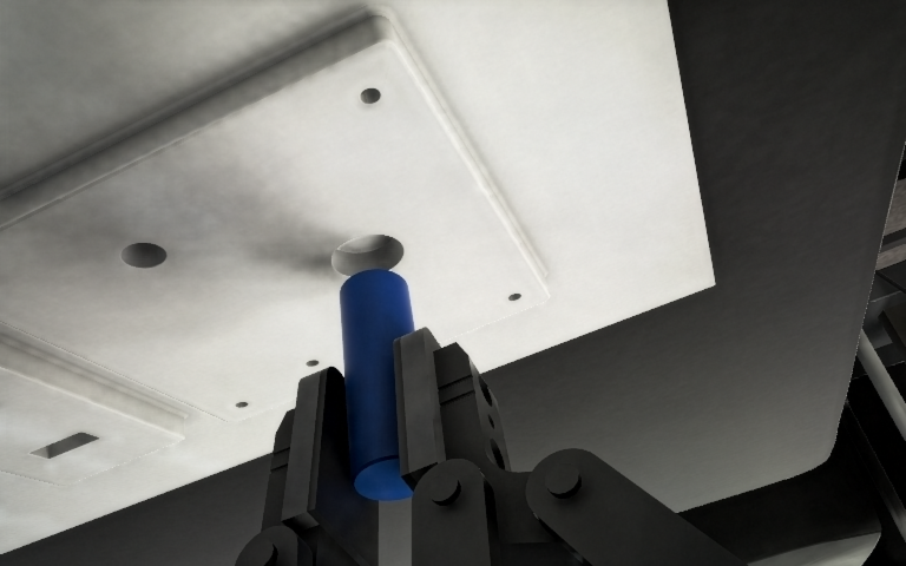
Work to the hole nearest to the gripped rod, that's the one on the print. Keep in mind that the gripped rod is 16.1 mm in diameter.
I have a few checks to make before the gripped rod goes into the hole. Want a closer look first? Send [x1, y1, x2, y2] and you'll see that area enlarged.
[190, 110, 570, 490]
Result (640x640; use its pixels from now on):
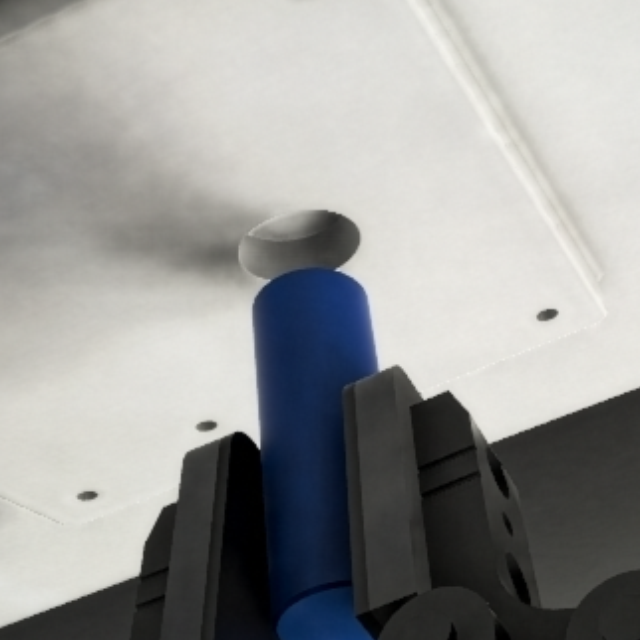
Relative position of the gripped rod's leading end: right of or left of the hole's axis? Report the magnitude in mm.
0.2 mm left
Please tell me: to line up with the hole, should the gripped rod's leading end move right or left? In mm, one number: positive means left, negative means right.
-0.2
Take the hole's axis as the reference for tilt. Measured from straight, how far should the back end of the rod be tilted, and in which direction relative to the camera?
12°, away from the camera
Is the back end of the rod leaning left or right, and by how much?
Left, 4°
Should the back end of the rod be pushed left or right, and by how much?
Right, 4°
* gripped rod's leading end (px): [310, 307]
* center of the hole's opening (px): [300, 247]
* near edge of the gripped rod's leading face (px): [303, 266]
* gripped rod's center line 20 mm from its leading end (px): [322, 419]
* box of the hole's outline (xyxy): [239, 210, 359, 281]
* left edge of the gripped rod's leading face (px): [252, 315]
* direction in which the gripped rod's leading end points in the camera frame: [-0.15, -0.71, 0.69]
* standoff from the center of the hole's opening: 9.8 mm
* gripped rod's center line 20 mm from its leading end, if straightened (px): [336, 435]
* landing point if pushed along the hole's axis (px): [298, 249]
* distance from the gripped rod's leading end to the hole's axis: 0.4 mm
